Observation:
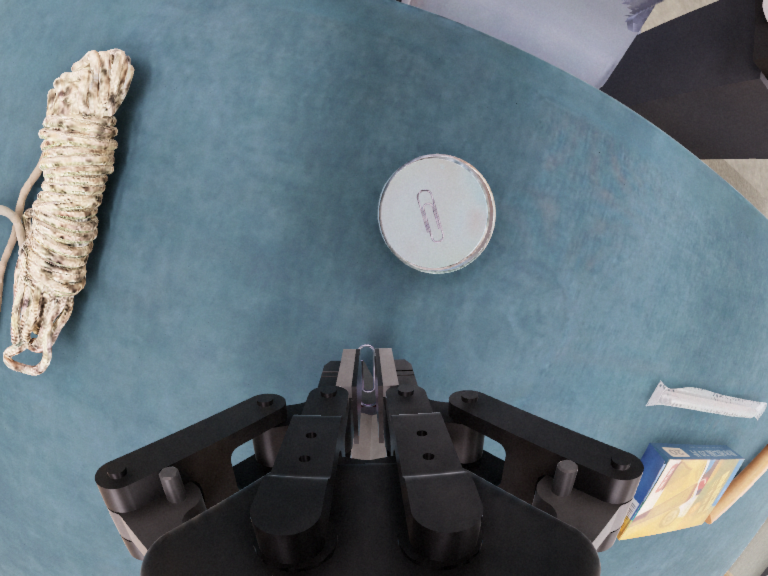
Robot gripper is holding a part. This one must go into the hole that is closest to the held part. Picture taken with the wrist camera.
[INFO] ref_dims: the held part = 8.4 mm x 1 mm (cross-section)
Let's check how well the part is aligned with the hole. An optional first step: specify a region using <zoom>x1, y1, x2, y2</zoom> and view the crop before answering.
<zoom>320, 320, 420, 420</zoom>
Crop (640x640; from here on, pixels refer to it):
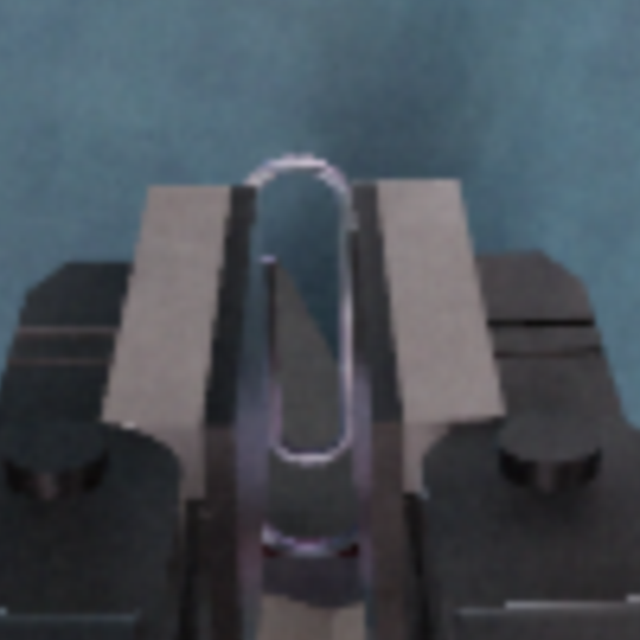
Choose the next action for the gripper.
Tilt the part's tail end 4 degrees right, pivoting on its leading end. Shift the part 2 mm to the far side. Then slide it straight in.
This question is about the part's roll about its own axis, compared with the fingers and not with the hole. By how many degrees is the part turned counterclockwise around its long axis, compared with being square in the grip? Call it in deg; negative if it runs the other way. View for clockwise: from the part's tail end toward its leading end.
+3
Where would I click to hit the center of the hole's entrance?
[322, 547]
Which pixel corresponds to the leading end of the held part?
[314, 556]
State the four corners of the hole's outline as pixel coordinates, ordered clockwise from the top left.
[248, 538], [393, 538], [397, 555], [250, 555]
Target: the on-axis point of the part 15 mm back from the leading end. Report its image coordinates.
[307, 354]
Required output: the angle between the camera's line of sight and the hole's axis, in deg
60
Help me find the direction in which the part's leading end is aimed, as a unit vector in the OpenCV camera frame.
[0.02, 0.98, 0.20]
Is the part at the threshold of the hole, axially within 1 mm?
yes
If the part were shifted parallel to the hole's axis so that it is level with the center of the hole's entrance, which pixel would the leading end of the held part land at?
[314, 557]
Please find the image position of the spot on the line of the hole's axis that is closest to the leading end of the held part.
[322, 545]
